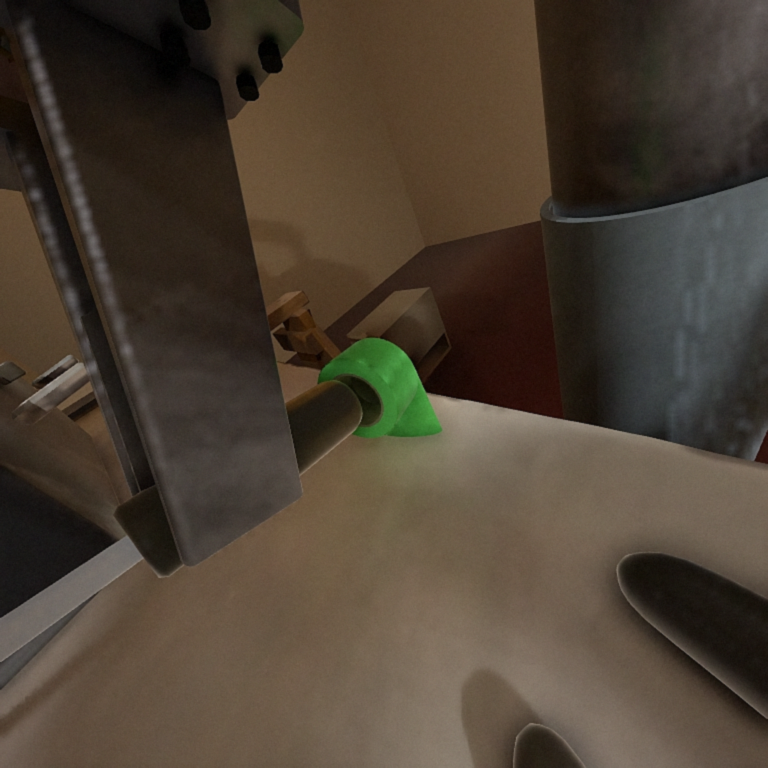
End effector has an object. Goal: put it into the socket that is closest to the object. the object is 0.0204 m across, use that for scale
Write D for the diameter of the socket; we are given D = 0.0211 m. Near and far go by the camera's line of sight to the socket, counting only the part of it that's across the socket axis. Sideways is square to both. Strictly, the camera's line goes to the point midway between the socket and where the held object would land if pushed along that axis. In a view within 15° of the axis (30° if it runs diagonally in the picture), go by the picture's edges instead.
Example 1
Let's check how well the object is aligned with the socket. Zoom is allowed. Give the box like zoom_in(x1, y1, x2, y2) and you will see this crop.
zoom_in(280, 340, 400, 460)
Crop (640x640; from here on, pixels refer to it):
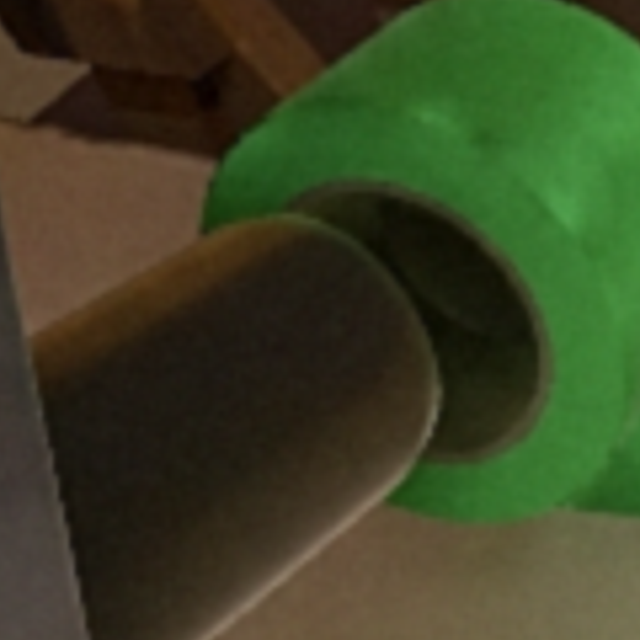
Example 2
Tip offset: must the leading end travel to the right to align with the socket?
Yes
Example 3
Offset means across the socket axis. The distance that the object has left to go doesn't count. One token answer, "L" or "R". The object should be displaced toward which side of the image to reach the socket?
R
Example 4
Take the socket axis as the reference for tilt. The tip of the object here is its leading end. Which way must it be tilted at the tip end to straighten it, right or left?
left
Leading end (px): [347, 326]
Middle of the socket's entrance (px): [401, 326]
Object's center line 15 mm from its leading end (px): [184, 440]
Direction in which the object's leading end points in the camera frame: [0.57, -0.42, 0.71]
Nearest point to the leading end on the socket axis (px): [377, 350]
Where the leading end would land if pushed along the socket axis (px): [371, 303]
